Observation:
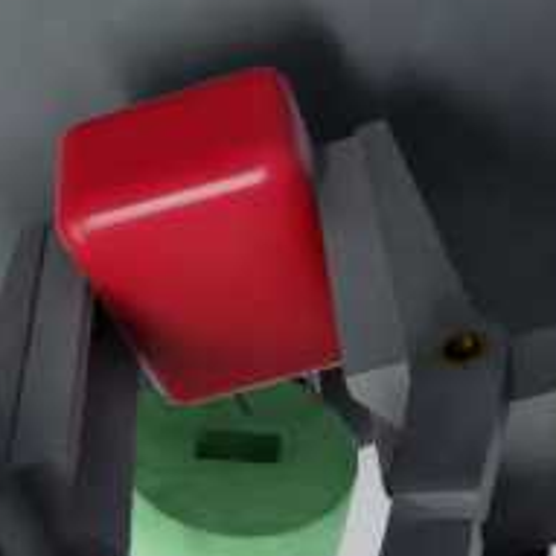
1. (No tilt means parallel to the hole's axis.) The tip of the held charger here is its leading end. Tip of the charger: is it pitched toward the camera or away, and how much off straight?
Away, 15.1°
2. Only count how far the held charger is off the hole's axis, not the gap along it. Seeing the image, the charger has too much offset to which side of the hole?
The right
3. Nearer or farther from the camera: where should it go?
nearer
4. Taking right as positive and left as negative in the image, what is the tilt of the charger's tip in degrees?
22.4°
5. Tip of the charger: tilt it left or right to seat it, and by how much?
Left by 22.4°
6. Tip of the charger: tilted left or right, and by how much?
Right by 22.4°
